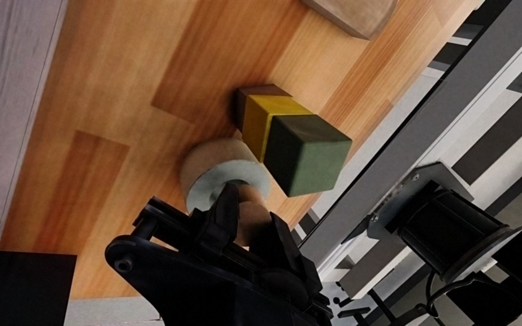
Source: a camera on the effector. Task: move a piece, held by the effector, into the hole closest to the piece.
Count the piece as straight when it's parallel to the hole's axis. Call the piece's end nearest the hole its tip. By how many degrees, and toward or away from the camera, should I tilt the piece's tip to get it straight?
24 degrees, toward the camera.
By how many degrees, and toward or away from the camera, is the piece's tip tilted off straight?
24 degrees, away from the camera.
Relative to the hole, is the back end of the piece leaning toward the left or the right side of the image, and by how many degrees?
Toward the left side, 8 degrees
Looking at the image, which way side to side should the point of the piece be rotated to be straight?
Left
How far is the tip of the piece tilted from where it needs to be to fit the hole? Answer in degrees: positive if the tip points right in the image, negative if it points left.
+8°
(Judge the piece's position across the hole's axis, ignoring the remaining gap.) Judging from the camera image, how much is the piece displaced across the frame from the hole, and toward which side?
5 mm toward the right
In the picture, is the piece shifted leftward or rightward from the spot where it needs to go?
It's shifted rightward.
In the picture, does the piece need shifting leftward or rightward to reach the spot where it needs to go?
It needs shifting leftward.
